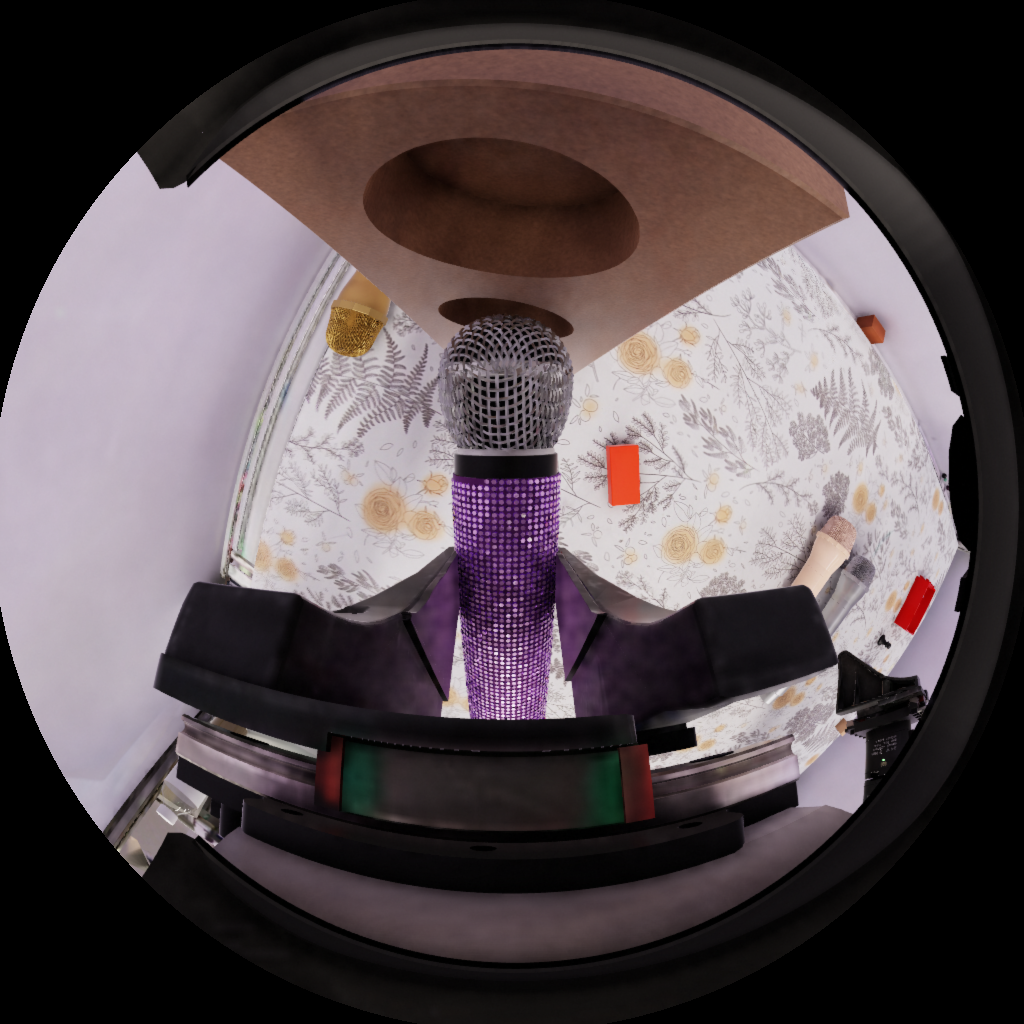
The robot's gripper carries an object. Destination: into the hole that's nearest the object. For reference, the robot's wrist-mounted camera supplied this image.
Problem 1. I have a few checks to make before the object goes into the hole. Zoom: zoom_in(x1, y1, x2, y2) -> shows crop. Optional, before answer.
zoom_in(250, 150, 870, 770)
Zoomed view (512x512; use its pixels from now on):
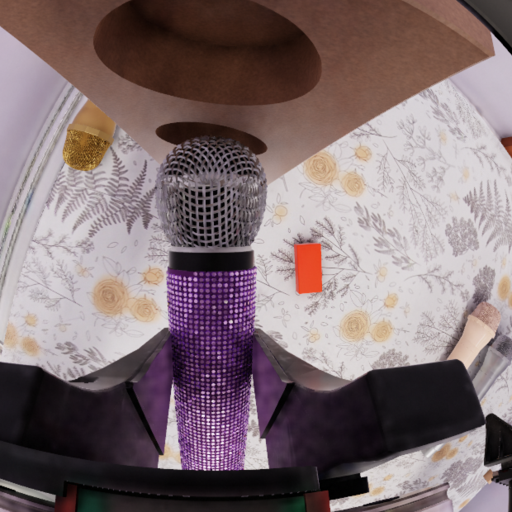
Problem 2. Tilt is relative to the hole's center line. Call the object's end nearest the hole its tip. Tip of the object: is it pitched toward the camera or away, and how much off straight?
Away, 2°
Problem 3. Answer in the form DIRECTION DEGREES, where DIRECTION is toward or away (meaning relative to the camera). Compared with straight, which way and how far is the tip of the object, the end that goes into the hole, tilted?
away 2
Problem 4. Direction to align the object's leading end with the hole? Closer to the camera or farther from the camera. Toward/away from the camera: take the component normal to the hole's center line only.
farther
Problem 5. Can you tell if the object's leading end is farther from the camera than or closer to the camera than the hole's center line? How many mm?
closer, 8 mm
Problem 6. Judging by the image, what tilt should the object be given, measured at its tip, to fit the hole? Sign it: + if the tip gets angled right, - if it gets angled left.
9°
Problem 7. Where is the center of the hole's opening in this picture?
(211, 140)
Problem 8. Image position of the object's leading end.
(211, 138)
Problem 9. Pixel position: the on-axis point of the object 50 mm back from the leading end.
(211, 243)
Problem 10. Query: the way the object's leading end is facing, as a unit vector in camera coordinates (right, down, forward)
[0.00, -0.97, -0.23]
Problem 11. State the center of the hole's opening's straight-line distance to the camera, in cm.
15.1 cm
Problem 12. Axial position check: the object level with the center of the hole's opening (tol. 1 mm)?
yes
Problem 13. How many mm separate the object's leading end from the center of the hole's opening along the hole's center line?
1 mm
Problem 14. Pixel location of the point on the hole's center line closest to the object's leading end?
(210, 142)
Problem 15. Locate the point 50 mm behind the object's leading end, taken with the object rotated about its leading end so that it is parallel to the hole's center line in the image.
(193, 241)
